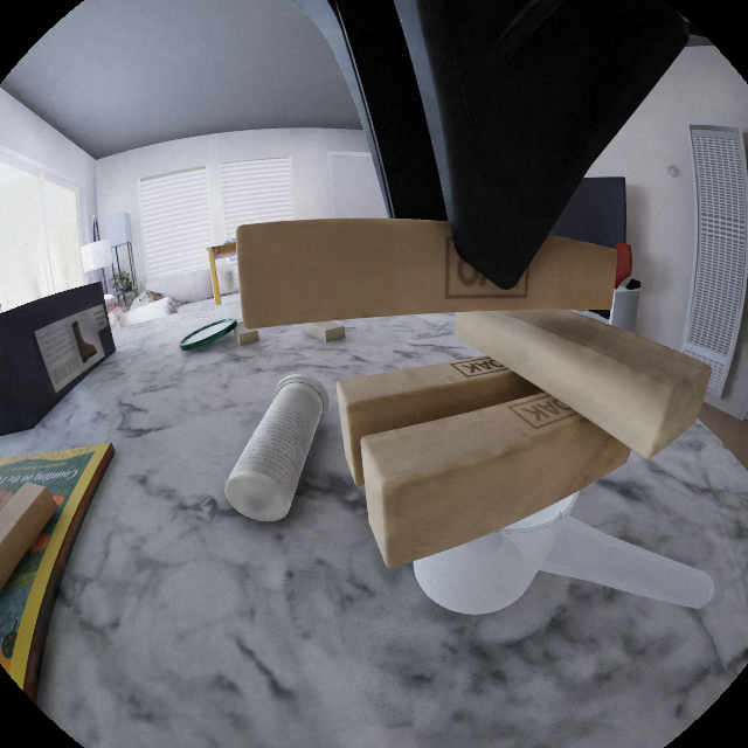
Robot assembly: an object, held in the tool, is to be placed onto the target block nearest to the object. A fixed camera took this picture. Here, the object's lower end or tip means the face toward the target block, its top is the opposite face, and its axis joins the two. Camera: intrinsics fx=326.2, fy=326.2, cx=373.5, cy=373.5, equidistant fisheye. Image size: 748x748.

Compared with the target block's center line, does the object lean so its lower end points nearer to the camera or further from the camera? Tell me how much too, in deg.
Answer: Nearer, 2°

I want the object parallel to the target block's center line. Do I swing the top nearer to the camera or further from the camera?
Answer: Nearer

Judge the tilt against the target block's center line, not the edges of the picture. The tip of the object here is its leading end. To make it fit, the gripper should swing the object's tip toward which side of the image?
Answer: Right

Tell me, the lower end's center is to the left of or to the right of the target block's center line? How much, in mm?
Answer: Right, 5.6 mm

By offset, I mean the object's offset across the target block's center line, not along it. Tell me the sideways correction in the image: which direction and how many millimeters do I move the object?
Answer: Left, 5.6 mm

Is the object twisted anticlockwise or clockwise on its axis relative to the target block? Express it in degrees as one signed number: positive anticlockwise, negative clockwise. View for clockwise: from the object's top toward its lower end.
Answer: 0

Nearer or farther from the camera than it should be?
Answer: nearer
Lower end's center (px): (451, 300)
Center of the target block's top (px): (426, 376)
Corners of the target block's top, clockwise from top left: (334, 379), (482, 354), (513, 373), (346, 405)
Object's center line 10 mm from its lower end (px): (453, 249)
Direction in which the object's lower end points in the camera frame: [0.02, 0.93, 0.37]
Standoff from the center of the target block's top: 21.3 mm
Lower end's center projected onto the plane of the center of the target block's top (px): (449, 396)
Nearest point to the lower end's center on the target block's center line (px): (425, 291)
